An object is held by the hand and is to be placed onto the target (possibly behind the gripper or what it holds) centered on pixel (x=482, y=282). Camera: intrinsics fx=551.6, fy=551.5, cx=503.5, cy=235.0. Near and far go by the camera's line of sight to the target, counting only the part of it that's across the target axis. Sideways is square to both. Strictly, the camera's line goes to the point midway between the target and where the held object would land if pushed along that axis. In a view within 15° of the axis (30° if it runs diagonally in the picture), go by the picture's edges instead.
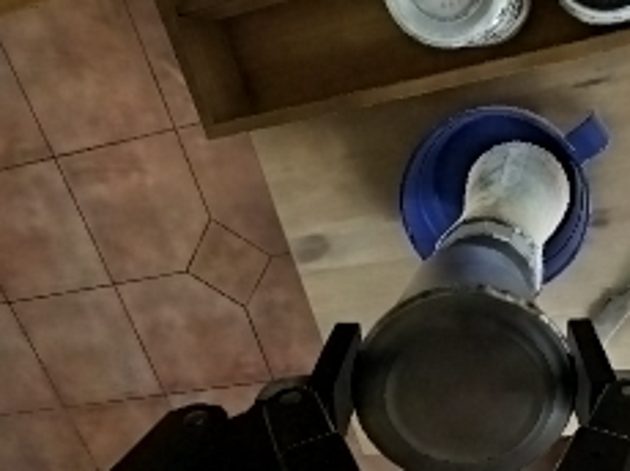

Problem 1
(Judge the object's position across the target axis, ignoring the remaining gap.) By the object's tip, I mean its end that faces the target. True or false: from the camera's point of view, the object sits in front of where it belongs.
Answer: False
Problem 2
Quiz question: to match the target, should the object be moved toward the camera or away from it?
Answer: Toward it
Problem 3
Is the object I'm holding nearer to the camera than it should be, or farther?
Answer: It's farther than it should be.
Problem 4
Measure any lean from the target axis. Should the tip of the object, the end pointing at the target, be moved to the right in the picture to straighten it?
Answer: Yes
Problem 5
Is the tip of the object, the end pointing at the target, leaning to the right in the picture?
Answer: No
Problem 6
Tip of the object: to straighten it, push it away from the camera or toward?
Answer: Toward
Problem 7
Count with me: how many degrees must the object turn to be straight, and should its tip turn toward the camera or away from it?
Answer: 5 degrees, toward the camera.
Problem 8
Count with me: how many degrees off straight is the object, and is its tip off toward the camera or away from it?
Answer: 5 degrees, away from the camera.
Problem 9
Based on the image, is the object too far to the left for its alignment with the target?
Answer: Yes
